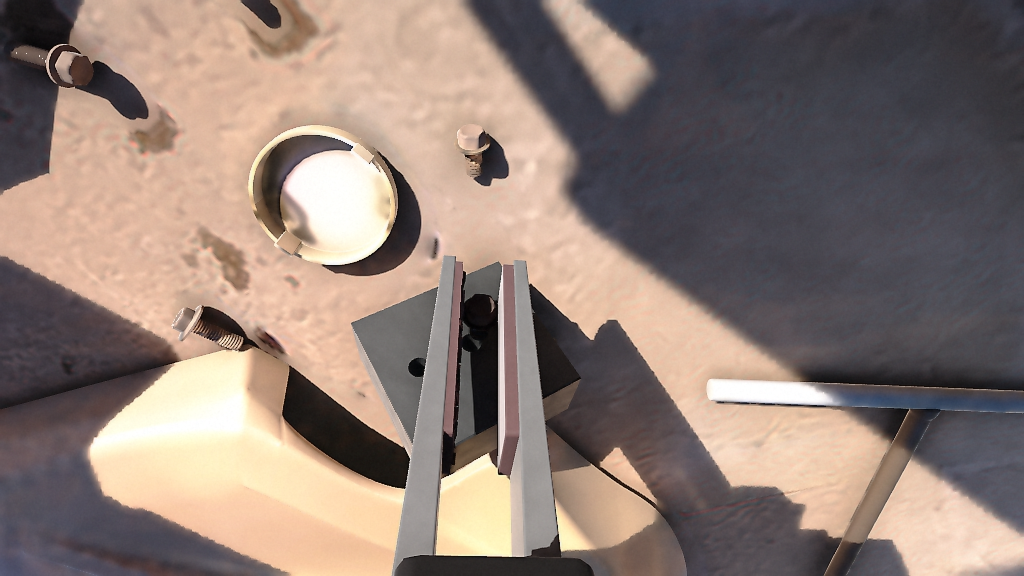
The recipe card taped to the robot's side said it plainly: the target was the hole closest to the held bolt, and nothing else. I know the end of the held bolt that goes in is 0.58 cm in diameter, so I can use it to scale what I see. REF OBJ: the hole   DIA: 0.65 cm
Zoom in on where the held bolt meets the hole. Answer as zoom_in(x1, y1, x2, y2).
zoom_in(430, 270, 530, 370)
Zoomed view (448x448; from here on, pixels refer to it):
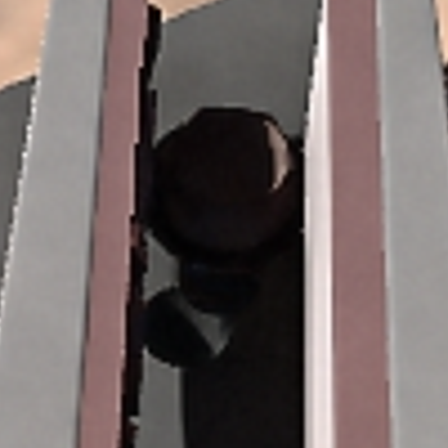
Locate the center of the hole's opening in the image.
[184, 326]
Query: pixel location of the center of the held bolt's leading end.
[218, 282]
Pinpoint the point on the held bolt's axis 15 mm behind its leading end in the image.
[228, 181]
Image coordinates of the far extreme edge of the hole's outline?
[187, 286]
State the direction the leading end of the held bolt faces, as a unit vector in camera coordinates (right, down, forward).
[-0.09, 0.51, 0.86]
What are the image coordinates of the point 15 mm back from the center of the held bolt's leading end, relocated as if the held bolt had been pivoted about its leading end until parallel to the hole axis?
[229, 167]
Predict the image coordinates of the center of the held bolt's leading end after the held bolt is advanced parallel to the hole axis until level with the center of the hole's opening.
[217, 299]
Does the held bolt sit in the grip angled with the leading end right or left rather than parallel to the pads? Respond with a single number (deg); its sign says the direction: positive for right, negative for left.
1
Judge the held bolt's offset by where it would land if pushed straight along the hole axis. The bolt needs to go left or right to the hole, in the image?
Left
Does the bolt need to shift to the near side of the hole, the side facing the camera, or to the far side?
near
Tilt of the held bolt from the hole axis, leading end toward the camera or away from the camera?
away
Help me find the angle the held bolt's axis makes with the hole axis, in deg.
4°
